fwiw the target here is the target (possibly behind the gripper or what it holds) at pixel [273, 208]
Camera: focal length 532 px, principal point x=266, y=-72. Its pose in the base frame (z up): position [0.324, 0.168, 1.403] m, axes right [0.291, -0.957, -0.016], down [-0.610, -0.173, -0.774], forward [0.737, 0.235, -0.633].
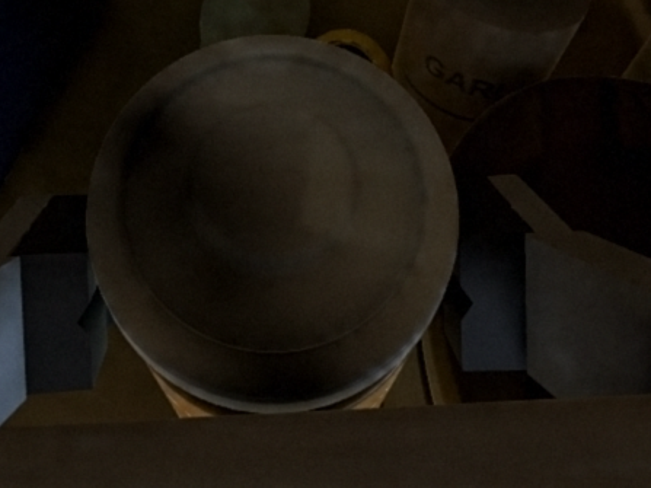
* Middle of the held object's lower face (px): x=271, y=184
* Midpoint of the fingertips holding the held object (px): x=272, y=224
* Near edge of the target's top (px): x=277, y=429
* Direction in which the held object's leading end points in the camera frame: [0.01, 0.81, 0.58]
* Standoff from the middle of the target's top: 7.4 mm
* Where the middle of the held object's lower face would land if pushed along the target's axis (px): x=272, y=207
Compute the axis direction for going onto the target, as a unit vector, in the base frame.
[0.00, 0.00, -1.00]
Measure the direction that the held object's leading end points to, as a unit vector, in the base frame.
[-0.06, -0.02, -1.00]
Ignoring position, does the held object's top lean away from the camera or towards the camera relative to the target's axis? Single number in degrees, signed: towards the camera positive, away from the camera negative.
-4
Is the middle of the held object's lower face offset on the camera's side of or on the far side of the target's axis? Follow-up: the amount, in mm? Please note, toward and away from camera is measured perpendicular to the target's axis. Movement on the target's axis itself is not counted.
Far side, 0.2 mm
